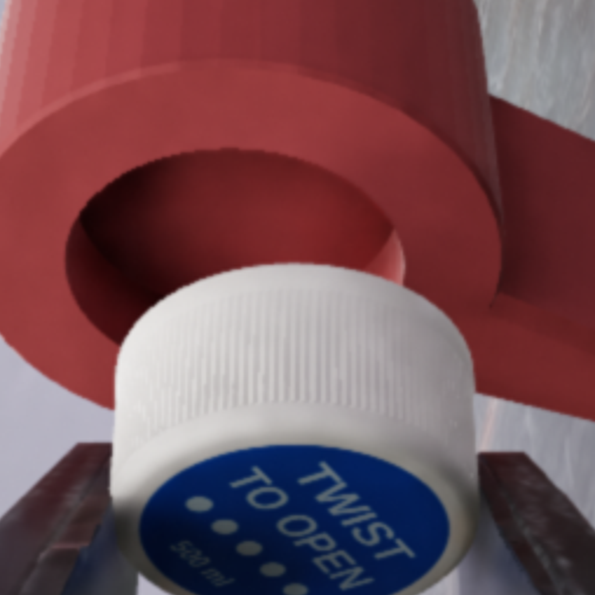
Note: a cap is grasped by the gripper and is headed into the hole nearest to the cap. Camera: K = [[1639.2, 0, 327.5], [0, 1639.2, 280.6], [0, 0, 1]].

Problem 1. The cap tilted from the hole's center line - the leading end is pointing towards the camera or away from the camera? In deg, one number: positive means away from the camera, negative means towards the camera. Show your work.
If it were straight, the cap would be seen about 51° from end-on
It's seen about 52° from end-on
Its back end leans 52 - 51 = 1° away from the camera, so its leading end points towards the camera
Answer: -1
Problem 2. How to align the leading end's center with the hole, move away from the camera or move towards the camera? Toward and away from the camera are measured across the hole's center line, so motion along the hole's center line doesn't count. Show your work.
Leading end at [295, 380], hole at [235, 272]
Gap along the axis ≈ 15.4 mm
Pushed straight in, it lands at [295, 251]
Its miss has a component of 22.3 px towards the camera
Scale that way ≈ 7.31 px/mm
Offset = 22.3 / 7.31 = 3.1 mm
Answer: away
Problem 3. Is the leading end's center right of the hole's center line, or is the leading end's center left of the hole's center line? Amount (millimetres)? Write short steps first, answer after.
Leading end at [295, 380], hole at [235, 272]
Gap along the axis ≈ 15.4 mm
Pushed straight in, it lands at [295, 251]
Its miss has a component of 60.2 px right
Scale that way ≈ 10.73 px/mm
Offset = 60.2 / 10.73 = 5.6 mm
Answer: right, 5.6 mm
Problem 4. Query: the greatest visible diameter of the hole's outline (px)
339 px
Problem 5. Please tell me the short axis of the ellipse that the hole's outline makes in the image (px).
228 px
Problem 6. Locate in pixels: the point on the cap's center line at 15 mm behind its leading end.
[294, 528]
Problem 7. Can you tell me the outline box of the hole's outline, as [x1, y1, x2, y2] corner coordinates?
[64, 149, 403, 378]
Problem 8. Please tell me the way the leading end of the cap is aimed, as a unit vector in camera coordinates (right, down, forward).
[-0.01, -0.75, 0.66]
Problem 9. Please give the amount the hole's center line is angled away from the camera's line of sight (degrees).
47°
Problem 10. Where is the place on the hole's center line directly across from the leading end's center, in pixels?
[230, 401]
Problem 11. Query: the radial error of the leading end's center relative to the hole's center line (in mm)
6.4 mm
